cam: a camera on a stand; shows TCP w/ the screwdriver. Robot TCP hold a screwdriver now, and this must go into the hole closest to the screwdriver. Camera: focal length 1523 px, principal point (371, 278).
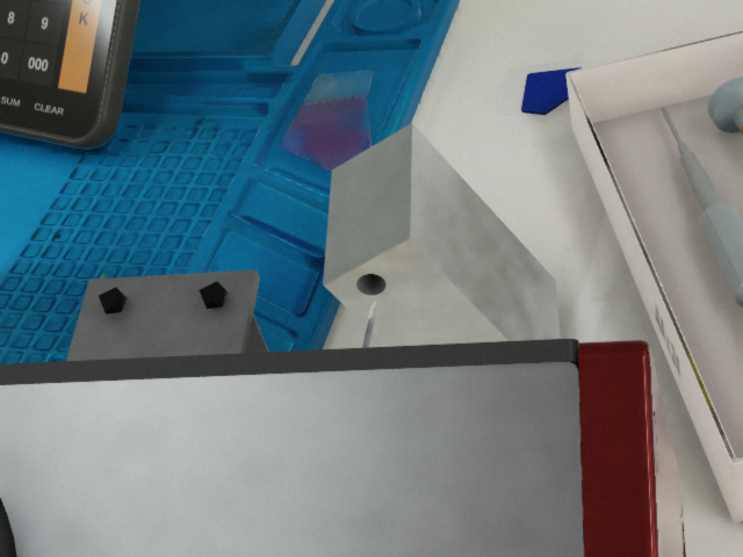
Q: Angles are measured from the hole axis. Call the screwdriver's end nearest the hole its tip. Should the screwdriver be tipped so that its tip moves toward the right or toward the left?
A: Its tip should move toward the left.
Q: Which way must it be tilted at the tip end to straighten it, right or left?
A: left
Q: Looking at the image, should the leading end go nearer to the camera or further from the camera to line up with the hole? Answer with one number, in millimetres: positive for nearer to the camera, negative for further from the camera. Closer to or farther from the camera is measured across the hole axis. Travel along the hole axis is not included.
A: -4.2
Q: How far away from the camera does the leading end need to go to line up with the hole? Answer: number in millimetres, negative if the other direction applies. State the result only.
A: 4.2
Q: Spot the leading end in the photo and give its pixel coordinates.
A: (375, 301)
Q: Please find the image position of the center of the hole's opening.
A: (371, 284)
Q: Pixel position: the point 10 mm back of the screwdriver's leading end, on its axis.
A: (368, 331)
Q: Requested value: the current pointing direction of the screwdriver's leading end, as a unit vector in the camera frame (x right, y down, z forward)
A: [0.14, -0.67, 0.73]
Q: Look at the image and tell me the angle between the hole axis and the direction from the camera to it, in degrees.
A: 43
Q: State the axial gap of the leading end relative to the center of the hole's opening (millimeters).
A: 10.4
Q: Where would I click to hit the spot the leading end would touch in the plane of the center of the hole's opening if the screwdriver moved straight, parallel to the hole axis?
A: (376, 272)
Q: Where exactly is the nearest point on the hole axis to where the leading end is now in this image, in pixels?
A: (370, 314)
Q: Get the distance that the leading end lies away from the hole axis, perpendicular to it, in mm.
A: 4.3
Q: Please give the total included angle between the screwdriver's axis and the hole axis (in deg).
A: 6
